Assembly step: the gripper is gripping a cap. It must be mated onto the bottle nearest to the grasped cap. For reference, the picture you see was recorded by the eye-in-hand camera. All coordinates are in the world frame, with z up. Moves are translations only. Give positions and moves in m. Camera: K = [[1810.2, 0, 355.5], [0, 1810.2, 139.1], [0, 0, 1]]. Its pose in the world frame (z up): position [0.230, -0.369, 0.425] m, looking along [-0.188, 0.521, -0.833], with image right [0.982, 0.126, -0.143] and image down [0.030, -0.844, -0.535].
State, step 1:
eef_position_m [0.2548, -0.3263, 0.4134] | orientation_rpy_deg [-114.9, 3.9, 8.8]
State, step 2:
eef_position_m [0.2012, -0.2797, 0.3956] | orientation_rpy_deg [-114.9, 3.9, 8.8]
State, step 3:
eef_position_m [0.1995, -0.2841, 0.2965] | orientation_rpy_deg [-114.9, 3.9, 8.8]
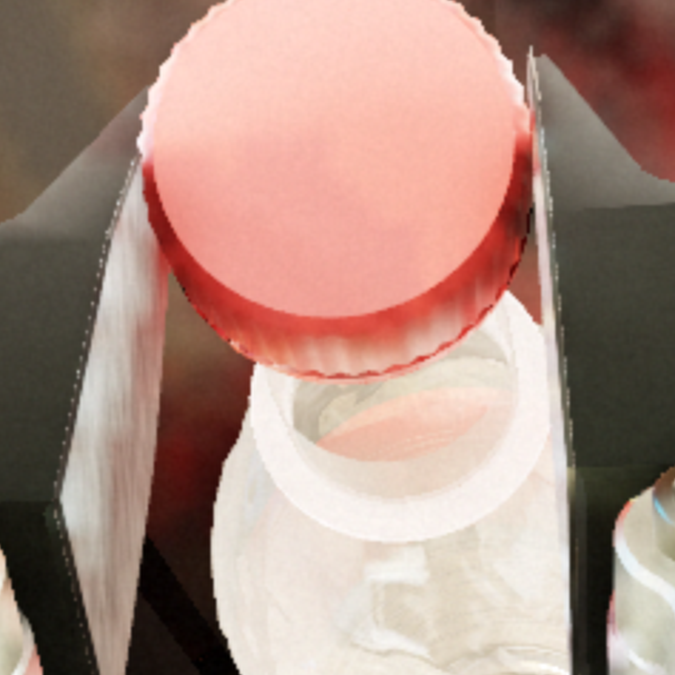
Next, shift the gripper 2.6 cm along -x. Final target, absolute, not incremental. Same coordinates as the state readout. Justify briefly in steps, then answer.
Now at [0.1995, -0.2841, 0.2965]
Move by [-0.0260, 0.0000, 0.0000]
x: 0.1995 - 0.0260 = 0.1735
y: -0.2841 + 0.0000 = -0.2841
z: 0.2965 + 0.0000 = 0.2965
So: [0.1735, -0.2841, 0.2965]
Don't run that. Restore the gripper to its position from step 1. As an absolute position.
[0.2548, -0.3263, 0.4134]
